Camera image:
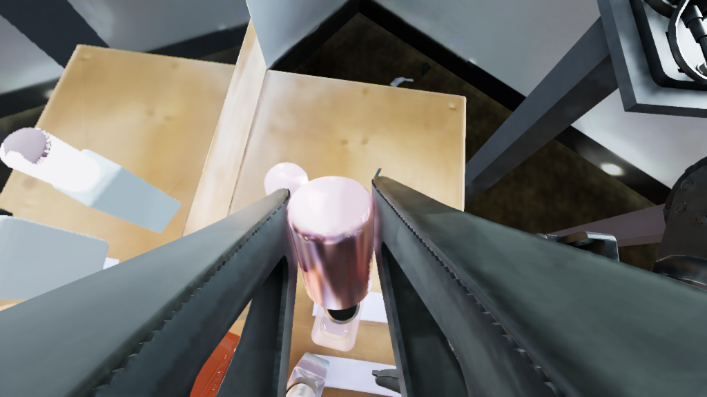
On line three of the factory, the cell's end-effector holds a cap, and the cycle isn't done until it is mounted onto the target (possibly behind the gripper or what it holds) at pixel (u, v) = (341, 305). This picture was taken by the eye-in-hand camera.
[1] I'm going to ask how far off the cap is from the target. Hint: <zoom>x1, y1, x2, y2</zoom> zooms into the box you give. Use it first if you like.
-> <zoom>260, 130, 520, 390</zoom>
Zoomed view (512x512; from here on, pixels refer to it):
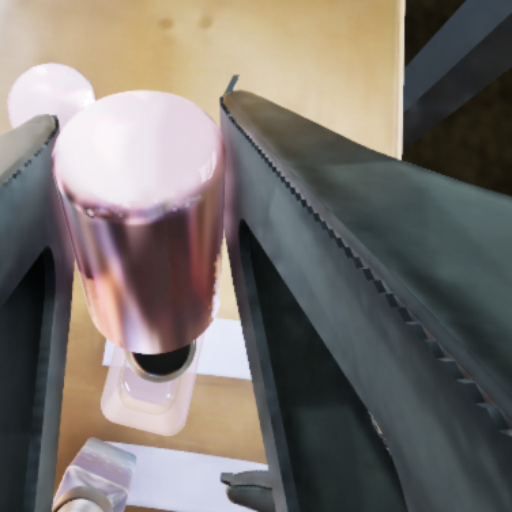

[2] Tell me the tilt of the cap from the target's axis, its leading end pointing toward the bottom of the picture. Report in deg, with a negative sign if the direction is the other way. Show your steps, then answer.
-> Leading end at (154, 291)
30 mm back along its center line: (137, 143)
If it were straight, that would be at (154, 267)
The difference has a component of 129.8 px toward the top of the picture
At about 9.6 px/mm, that's 129.8 / 9.6 = 13.5 mm
Its tail end leans asin(13.5 / 30) = 27° that way, so its leading end points toward the bottom of the picture
Answer: 27

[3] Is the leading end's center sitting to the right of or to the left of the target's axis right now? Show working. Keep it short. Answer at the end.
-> Leading end at (154, 291), target at (160, 344)
Gap along the axis ≈ 32.0 mm
Pushed straight on, it lands at (154, 304)
Its miss has a component of 6.1 px to the left
Scale that way ≈ 5.29 px/mm
Offset = 6.1 / 5.29 = 1.2 mm
Answer: Left

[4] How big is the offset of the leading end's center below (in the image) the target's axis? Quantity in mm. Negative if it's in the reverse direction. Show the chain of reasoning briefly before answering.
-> Leading end at (154, 291), target at (160, 344)
Gap along the axis ≈ 32.0 mm
Pushed straight on, it lands at (154, 304)
Its miss has a component of 39.9 px toward the top of the picture
Scale that way ≈ 5.51 px/mm
Offset = 39.9 / 5.51 = 7.2 mm
Answer: -7.2

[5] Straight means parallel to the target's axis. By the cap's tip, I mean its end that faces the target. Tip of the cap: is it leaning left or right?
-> Right.

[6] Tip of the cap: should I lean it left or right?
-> Left.

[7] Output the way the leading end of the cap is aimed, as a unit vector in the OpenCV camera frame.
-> [0.03, 0.71, 0.70]

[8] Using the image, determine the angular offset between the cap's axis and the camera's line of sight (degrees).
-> 31

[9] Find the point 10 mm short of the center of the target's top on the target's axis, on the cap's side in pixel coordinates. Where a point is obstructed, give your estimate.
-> (160, 344)

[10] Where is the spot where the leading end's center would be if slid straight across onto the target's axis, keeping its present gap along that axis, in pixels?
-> (162, 345)
